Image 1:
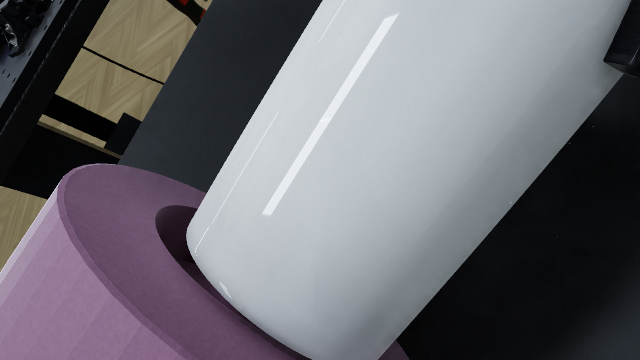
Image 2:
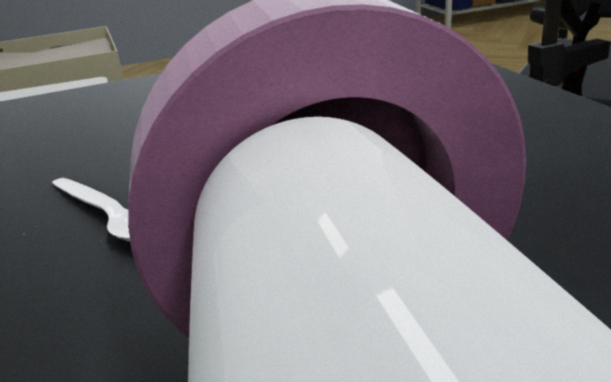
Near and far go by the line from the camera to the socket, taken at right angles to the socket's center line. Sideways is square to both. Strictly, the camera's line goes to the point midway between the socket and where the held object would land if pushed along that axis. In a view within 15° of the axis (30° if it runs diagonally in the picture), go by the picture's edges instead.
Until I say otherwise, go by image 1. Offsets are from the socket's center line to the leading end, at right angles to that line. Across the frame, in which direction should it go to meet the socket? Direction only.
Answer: left
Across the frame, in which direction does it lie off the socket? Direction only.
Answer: right
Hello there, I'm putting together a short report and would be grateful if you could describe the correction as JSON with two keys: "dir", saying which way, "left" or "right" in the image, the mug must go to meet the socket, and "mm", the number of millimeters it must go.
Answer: {"dir": "left", "mm": 7.8}
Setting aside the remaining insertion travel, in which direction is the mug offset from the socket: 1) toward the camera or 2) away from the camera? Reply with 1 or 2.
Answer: 1
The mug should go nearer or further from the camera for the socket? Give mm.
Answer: Further, 8.6 mm.
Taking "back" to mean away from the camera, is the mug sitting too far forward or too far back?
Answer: too far forward
